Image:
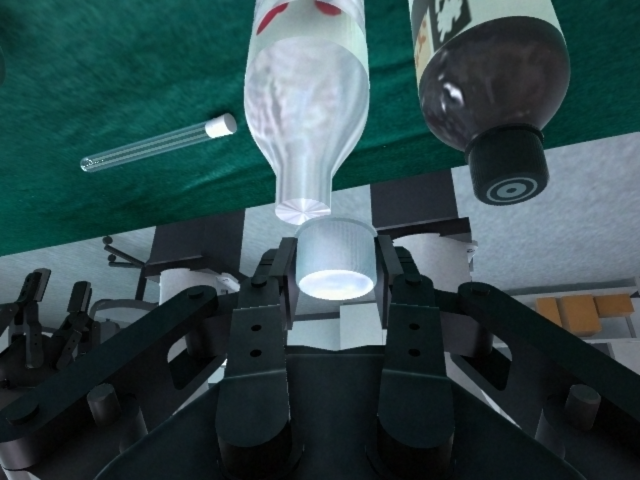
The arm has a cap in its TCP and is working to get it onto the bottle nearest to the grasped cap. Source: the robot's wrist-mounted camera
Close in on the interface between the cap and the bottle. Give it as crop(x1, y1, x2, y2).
crop(210, 100, 430, 320)
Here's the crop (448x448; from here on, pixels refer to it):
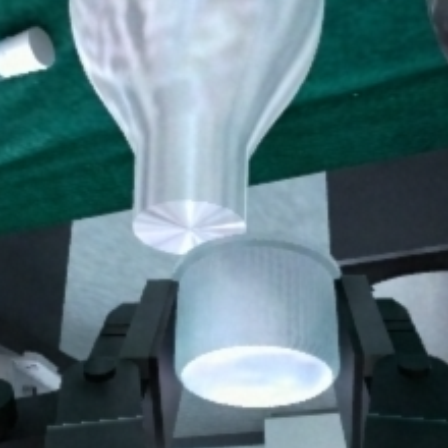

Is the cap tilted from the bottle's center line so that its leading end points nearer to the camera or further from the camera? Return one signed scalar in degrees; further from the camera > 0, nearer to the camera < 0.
7

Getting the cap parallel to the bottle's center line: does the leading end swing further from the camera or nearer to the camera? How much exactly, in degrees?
7° nearer
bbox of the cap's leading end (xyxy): [172, 232, 340, 319]
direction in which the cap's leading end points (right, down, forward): [0.02, -0.86, 0.51]
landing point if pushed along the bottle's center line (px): (255,205)

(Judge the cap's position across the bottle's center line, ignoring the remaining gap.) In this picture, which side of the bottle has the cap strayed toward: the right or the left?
It has strayed toward the right.

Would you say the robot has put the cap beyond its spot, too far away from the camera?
No

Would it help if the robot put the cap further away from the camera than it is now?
Yes
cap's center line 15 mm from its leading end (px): (256,345)
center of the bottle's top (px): (189,230)
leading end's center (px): (256,280)
